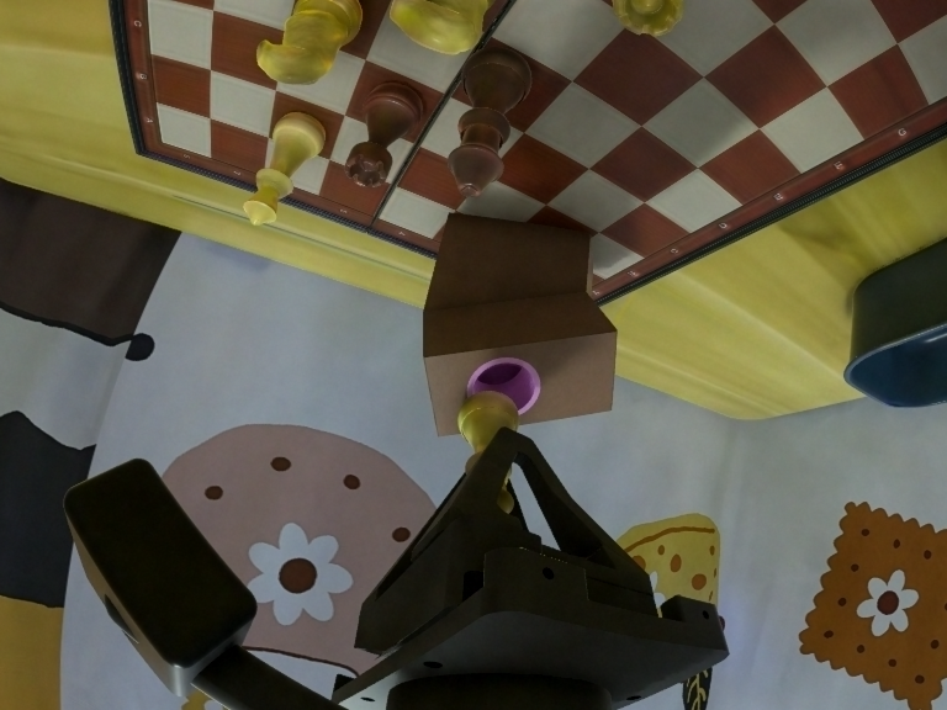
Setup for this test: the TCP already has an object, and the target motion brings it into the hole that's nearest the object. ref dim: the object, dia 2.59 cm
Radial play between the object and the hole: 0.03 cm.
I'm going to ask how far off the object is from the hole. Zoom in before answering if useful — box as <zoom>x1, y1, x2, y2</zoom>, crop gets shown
<zoom>420, 320, 600, 500</zoom>
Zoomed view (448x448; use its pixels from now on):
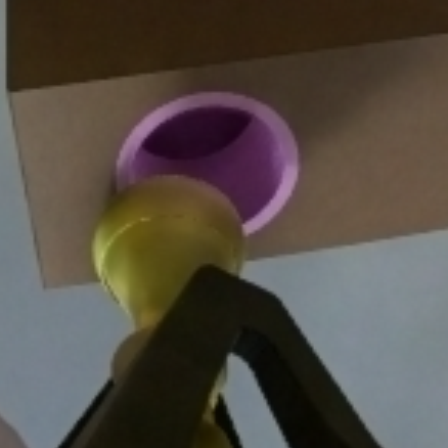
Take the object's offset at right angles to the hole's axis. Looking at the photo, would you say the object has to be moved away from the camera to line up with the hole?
No
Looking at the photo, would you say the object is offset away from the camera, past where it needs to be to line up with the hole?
Yes
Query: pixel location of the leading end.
x=169, y=231
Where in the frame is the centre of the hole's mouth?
x=208, y=172
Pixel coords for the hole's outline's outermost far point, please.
x=221, y=232
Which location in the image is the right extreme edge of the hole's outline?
x=283, y=154
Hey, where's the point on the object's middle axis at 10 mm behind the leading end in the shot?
x=169, y=268
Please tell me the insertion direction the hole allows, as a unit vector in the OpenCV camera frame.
[-0.10, -0.49, 0.87]
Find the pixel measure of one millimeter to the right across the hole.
5.9
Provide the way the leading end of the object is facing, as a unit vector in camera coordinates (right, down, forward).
[0.03, -0.51, 0.86]
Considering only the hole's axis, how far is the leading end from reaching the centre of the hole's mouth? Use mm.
3 mm
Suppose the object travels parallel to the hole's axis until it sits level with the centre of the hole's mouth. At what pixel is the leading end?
x=167, y=221
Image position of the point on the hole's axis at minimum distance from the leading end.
x=210, y=182
